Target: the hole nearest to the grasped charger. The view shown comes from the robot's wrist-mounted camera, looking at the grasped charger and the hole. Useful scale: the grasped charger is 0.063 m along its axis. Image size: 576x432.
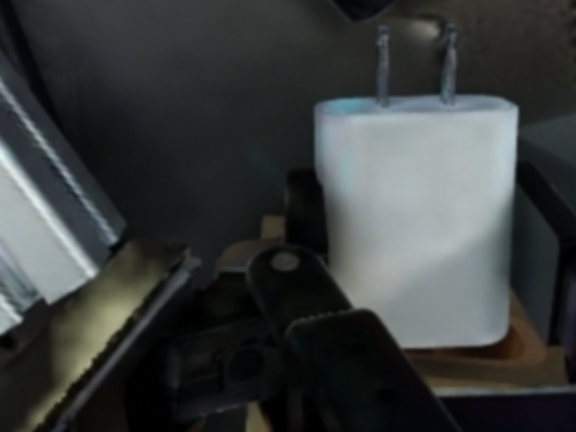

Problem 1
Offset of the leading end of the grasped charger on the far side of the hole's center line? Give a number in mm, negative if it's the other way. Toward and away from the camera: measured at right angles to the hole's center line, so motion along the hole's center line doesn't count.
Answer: -11
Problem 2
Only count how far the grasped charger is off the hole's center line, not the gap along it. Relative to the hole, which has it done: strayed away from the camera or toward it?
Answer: toward
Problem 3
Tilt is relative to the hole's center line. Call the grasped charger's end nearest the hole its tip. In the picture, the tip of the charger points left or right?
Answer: right
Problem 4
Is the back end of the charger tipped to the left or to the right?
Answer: left
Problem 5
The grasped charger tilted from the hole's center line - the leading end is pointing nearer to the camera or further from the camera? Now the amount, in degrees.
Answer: 1° nearer
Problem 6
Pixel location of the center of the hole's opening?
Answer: (433, 329)
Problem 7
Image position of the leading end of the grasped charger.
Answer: (411, 325)
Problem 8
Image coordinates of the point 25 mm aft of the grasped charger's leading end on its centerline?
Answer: (412, 212)
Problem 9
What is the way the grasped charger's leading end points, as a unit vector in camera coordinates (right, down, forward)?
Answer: [0.03, 0.97, 0.26]
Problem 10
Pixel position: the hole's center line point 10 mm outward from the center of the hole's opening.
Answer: (440, 288)
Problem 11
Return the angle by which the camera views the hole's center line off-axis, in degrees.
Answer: 65
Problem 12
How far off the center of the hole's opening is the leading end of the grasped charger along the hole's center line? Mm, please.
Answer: 5 mm
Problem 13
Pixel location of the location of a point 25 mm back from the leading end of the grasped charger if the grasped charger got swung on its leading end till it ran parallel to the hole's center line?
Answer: (429, 214)
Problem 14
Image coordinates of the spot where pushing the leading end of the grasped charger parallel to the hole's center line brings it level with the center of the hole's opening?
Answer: (407, 345)
